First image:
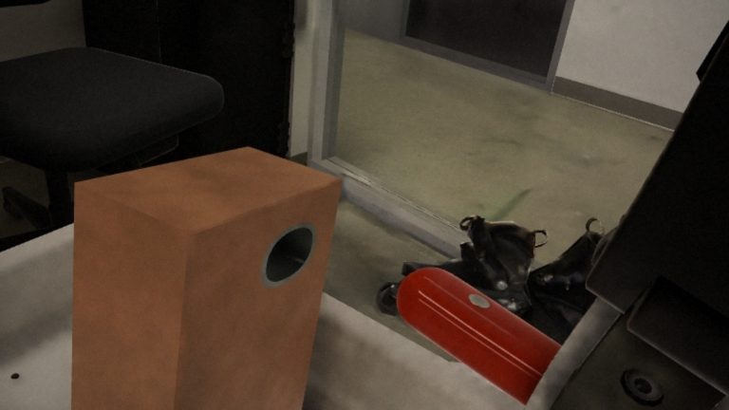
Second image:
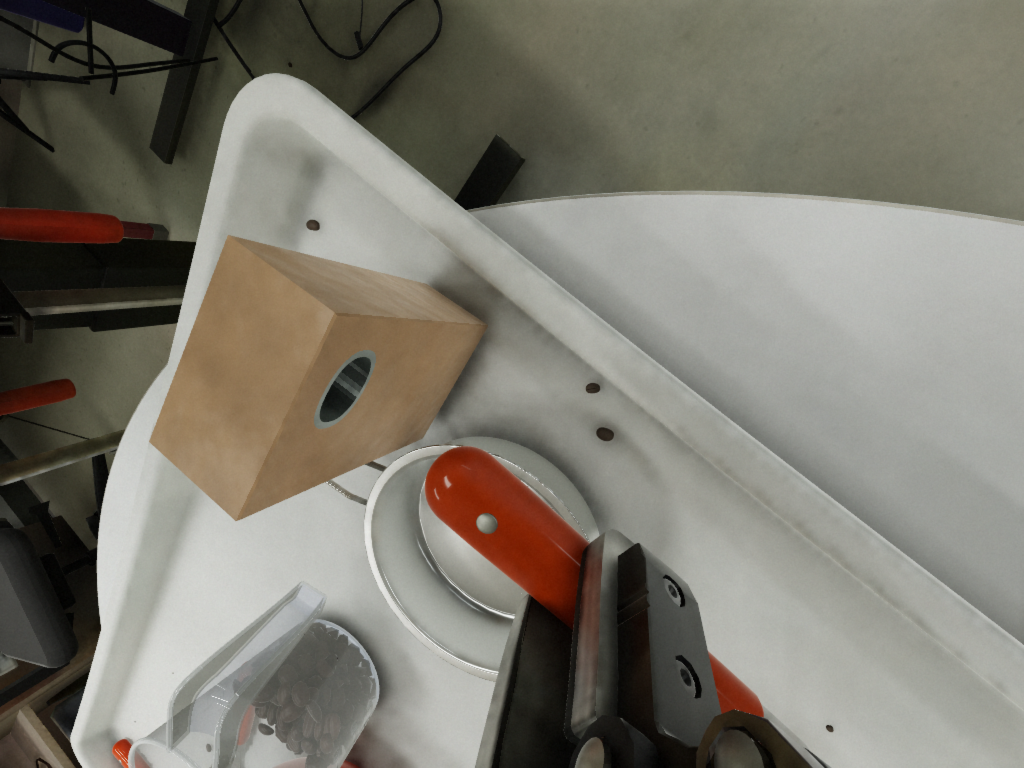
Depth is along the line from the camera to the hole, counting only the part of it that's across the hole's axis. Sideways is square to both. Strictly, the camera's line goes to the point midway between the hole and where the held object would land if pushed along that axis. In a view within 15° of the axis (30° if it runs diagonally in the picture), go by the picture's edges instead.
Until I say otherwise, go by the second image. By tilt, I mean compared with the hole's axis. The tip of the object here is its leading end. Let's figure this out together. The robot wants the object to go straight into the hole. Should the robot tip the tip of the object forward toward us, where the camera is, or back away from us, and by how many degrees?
Back away from us, 11 degrees.
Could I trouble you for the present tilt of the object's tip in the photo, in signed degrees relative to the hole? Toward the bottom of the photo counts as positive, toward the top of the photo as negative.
-3°
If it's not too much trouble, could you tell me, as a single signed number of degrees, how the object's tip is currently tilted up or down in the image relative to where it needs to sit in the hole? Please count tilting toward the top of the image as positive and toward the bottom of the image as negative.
+3°
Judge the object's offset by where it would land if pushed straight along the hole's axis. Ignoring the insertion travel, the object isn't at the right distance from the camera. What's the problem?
It's too close to the camera.
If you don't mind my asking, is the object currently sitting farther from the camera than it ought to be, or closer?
closer
